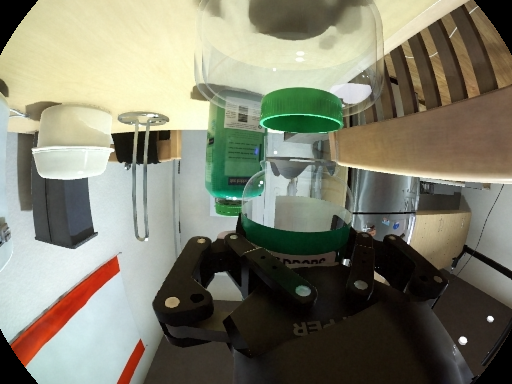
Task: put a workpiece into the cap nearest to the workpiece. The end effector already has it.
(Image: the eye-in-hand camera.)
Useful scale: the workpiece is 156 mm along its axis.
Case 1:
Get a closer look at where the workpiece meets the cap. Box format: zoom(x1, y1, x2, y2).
zoom(190, 100, 420, 330)
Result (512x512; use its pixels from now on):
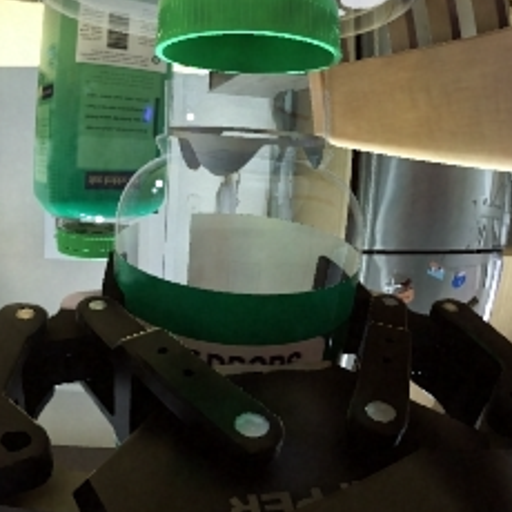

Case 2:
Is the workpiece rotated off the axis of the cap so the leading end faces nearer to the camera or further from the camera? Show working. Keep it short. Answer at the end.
If it were straight, the workpiece would be seen about 81° from end-on
It's seen about 87° from end-on
Its rear end leans 87 - 81 = 6° further from the camera, so its leading end points nearer to the camera
Answer: Nearer
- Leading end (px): [248, 84]
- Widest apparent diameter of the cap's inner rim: 174 px
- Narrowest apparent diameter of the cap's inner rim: 39 px
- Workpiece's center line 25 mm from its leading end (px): [244, 164]
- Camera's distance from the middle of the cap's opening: 14.5 cm
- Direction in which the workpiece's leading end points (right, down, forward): [0.02, -0.97, -0.23]
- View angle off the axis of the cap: 77 degrees
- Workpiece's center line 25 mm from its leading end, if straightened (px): [244, 165]
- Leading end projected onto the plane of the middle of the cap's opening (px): [249, 51]
